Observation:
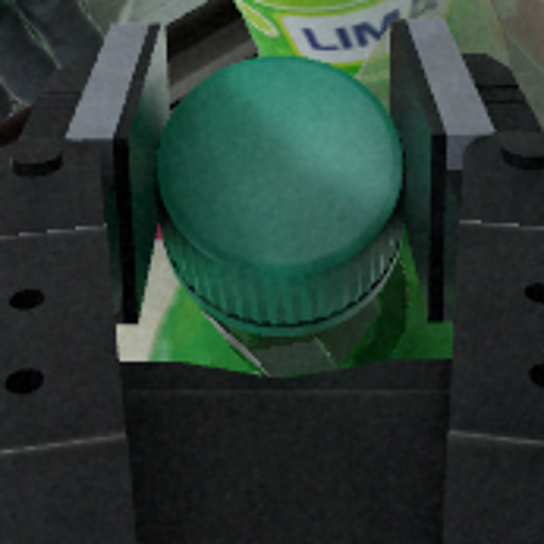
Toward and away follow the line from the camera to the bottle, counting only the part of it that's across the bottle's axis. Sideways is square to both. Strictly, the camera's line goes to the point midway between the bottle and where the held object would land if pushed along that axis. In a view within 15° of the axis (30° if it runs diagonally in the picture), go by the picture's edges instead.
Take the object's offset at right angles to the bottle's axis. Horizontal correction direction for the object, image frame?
left
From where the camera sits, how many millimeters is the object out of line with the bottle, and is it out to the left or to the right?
4 mm, to the right
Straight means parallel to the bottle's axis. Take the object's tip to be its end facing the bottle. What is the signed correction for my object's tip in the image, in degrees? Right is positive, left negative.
12°
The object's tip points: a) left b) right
a
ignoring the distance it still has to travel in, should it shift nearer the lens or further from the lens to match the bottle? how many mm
further from the lens, 4 mm
